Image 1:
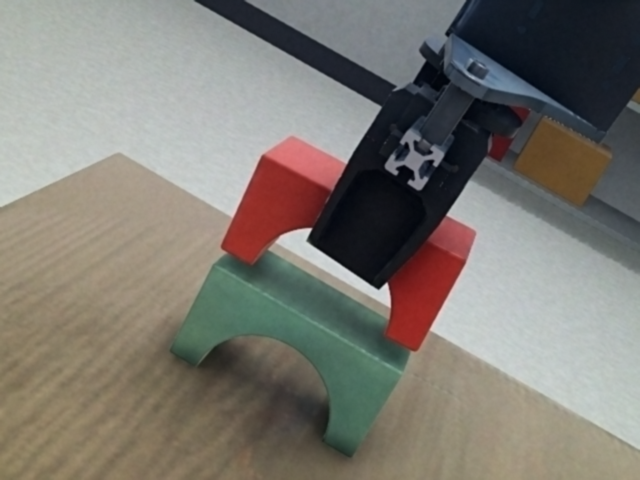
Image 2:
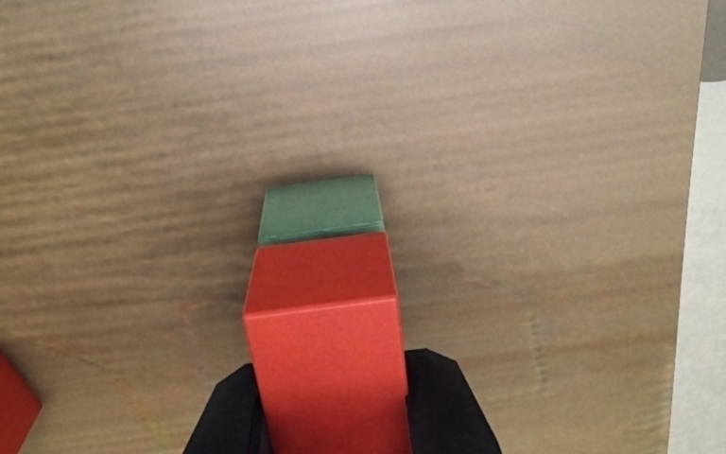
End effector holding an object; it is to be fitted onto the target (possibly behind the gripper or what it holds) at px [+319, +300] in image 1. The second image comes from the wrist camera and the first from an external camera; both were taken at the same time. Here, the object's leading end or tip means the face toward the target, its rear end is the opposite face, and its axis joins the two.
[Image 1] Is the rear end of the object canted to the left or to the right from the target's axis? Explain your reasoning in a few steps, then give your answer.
Leading end at (328, 284)
10 mm back along its center line: (343, 254)
If it were straight, that would be at (345, 255)
The difference has a component of 1.5 px to the left
At about 3.61 px/mm, that's 1.5 / 3.61 = 0.4 mm
Its rear end leans asin(0.4 / 10) = 2° that way, so its leading end points to the right
Final answer: left
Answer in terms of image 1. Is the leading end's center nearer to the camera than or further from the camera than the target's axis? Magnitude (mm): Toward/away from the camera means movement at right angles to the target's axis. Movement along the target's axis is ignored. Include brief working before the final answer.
Image 1: leading end at (328, 284), target at (319, 300)
Image 2: leading end at (338, 346), target at (337, 332)
Let g be the gap along the axis, d the offset away from image 1's camera, and s the offset to the right in image 1
s ≈ 0.0 mm
In image 1 it looks 5.2 mm out along the axis: 0.93 g + 0.38 d = 5.2
In image 2 it looks -0.1 mm across the axis (right is positive): 0.99 d + 0.14 s = -0.1
Solving: g = 5.6 mm, d = -0.1 mm
Final answer: nearer, 0.1 mm
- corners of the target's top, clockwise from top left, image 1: (211, 262), (243, 234), (419, 335), (404, 374)
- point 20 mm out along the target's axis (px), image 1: (352, 242)
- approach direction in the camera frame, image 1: [-0.45, 0.83, 0.33]
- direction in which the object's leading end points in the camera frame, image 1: [-0.41, 0.85, 0.34]
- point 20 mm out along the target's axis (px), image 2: (340, 384)
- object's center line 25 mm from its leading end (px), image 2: (339, 414)
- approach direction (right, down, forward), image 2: [-0.06, -0.45, 0.89]
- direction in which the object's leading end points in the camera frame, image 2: [-0.05, -0.42, 0.91]
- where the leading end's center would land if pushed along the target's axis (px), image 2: (337, 332)
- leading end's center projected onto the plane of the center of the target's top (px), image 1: (319, 300)
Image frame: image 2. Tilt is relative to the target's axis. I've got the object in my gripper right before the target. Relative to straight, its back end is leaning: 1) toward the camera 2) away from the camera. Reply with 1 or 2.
1
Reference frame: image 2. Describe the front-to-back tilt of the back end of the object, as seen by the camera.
Leaning toward the camera
